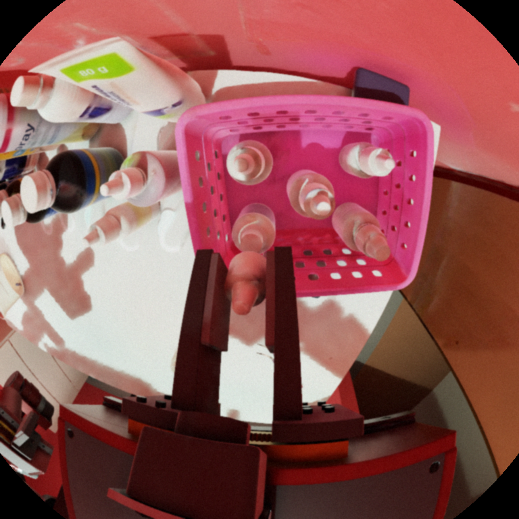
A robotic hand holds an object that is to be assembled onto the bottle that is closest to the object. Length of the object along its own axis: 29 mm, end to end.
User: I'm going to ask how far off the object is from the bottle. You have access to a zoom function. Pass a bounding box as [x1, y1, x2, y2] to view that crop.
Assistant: [180, 200, 310, 330]
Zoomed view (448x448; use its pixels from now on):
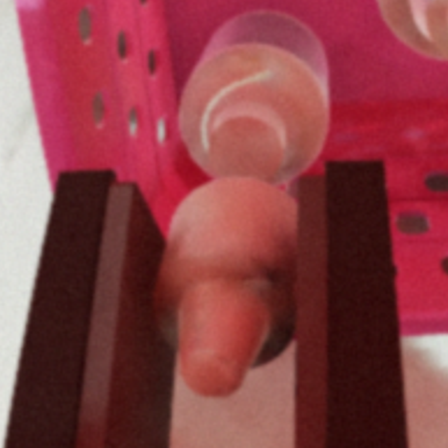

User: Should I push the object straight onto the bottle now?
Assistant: Not yet. Shift the object 2 mm left and 2 mm to the far side. Then guide it straight on.

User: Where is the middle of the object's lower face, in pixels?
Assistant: (241, 240)

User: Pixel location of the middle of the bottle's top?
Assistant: (244, 152)

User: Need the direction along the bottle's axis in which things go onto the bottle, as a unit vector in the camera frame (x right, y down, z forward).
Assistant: [0.06, -0.45, 0.89]

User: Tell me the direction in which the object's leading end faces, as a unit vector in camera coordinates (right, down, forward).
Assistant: [0.08, -0.46, 0.88]

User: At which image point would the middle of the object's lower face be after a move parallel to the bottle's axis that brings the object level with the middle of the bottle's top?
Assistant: (260, 147)
